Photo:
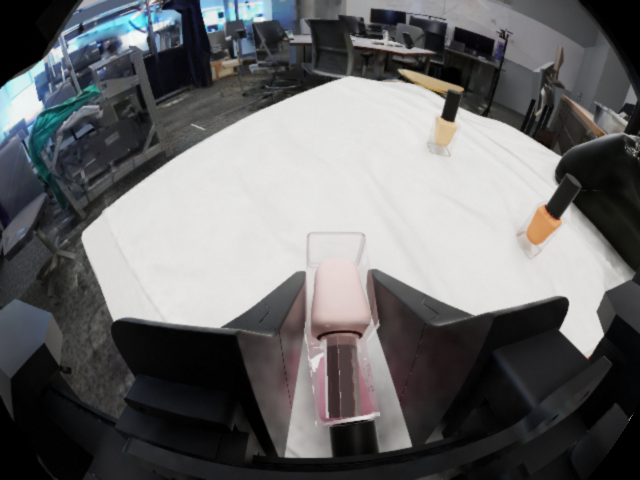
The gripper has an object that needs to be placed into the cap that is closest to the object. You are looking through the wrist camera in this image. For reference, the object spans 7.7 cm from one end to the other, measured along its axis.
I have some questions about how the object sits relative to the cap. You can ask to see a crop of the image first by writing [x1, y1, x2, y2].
[240, 290, 410, 460]
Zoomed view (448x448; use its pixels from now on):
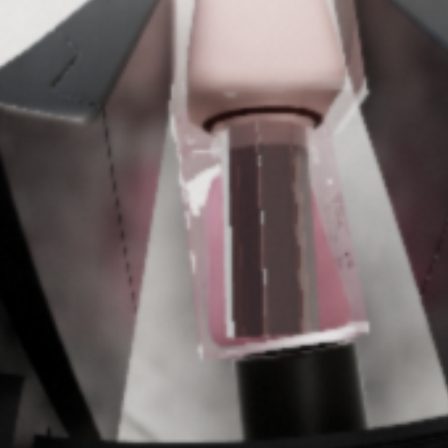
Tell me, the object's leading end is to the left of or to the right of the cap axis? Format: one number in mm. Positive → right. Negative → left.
-2.5
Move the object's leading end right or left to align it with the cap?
Right
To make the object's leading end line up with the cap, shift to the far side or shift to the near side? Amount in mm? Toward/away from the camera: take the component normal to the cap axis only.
Hard to tell from this view: probably between 4.0 mm to the near side and 21.0 mm to the far side. A closer look or another angle would help.
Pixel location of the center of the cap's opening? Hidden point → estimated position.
(293, 349)
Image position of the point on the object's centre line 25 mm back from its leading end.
(265, 169)
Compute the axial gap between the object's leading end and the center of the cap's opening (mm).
2.5 mm
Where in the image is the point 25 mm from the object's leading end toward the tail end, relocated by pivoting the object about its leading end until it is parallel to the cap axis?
(250, 170)
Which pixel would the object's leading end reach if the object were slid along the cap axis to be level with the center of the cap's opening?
(275, 352)
